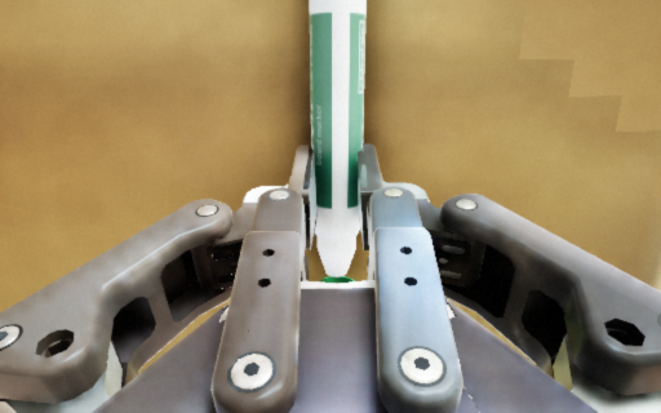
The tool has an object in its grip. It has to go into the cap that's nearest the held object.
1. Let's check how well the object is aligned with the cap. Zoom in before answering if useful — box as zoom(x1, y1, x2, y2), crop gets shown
zoom(240, 150, 420, 330)
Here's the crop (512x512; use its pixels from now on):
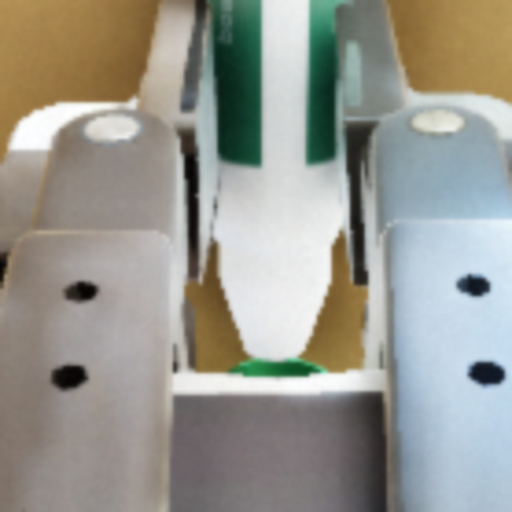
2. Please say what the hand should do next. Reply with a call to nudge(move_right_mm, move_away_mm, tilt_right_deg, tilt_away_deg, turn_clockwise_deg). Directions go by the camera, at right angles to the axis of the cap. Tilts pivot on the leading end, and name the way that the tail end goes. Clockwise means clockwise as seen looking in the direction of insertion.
nudge(0.5, -0.3, 0, -1, 0)
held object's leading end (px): [274, 346]
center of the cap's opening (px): [278, 384]
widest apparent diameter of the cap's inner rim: 108 px
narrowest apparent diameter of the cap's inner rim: 53 px
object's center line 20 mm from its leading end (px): [275, 207]
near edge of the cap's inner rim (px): [277, 412]
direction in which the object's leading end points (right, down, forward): [0.00, 0.95, 0.31]
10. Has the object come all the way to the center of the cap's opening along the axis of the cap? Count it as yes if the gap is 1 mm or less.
no
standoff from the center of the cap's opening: 6 mm
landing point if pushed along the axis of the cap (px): [274, 384]
